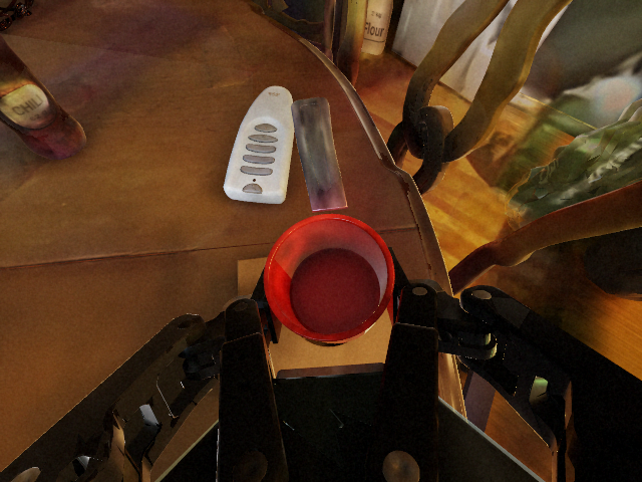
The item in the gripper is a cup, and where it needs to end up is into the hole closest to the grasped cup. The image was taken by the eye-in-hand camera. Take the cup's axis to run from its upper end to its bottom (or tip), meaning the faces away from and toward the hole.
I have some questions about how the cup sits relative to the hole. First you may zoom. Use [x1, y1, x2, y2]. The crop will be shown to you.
[240, 200, 440, 400]
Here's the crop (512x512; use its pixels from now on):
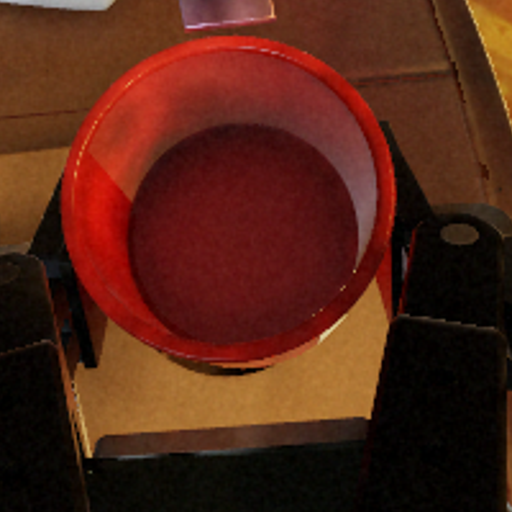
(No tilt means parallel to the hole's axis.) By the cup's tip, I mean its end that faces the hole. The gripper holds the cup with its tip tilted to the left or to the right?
The tip is tilted to the right.
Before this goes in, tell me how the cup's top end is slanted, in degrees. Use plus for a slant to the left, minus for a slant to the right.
+10°
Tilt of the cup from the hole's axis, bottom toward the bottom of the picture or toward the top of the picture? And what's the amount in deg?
up, 4 deg
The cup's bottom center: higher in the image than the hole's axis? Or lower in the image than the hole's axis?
lower
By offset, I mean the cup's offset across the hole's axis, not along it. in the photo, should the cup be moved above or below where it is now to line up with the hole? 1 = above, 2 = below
1
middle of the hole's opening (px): [224, 263]
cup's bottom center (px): [241, 235]
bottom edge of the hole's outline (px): [225, 377]
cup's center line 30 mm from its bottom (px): [226, 193]
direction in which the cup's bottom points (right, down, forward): [0.12, 0.39, 0.91]
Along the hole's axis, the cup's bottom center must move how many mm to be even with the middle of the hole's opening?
Unclear when looking along the axis: roughly 33 to 52 mm. A look from the side would help.
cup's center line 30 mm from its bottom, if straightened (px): [257, 181]
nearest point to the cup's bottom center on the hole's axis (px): [236, 217]
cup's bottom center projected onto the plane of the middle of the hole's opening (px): [228, 277]
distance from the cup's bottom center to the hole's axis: 3.6 mm
